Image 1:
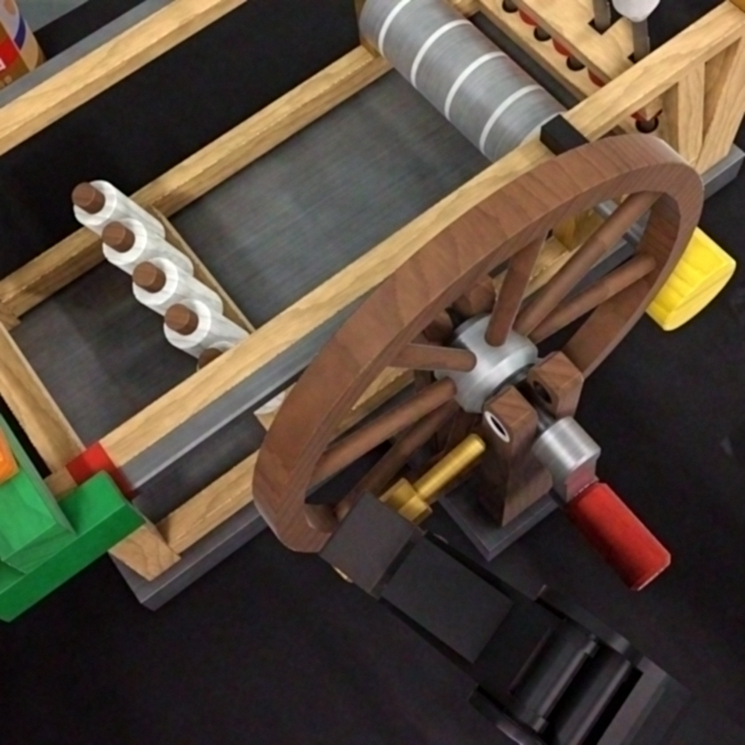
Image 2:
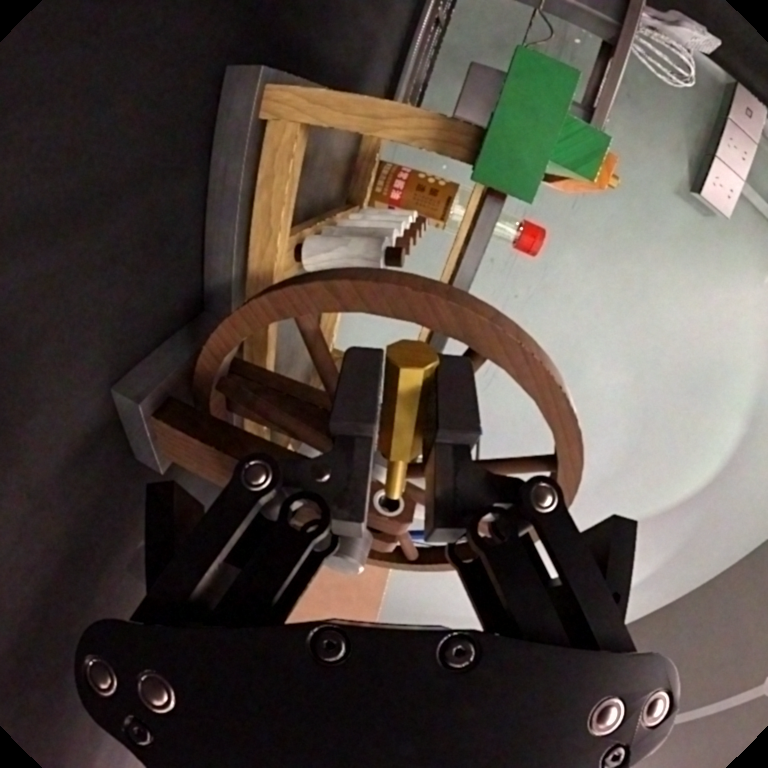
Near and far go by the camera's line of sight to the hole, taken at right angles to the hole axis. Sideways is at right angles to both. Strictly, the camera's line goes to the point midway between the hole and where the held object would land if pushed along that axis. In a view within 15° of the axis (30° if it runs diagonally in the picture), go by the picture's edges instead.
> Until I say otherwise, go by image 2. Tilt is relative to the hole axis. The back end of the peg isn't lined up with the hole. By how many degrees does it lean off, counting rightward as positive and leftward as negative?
-9°
